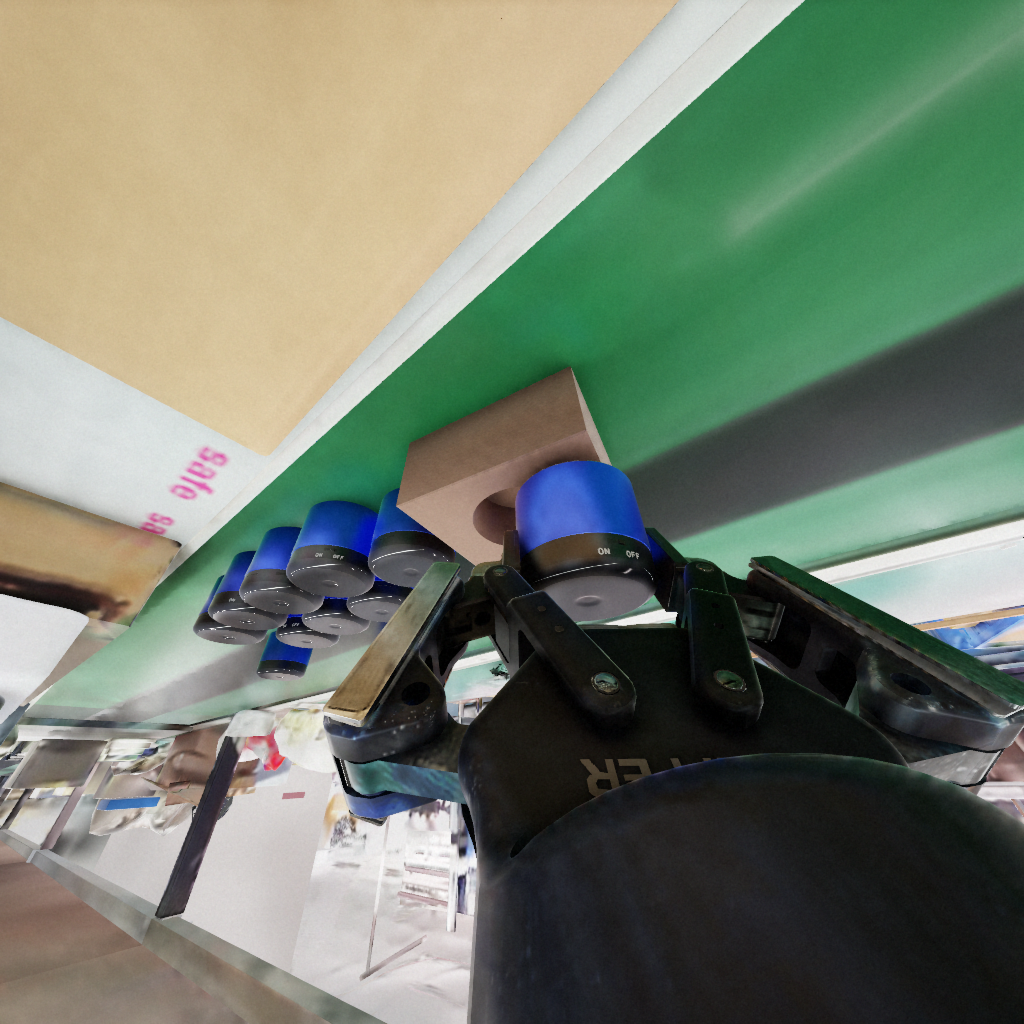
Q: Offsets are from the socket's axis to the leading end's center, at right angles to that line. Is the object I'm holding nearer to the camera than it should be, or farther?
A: It's nearer than it should be.
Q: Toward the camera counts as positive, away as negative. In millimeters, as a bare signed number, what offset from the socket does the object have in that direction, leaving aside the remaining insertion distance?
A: 20
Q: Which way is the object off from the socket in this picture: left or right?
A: right
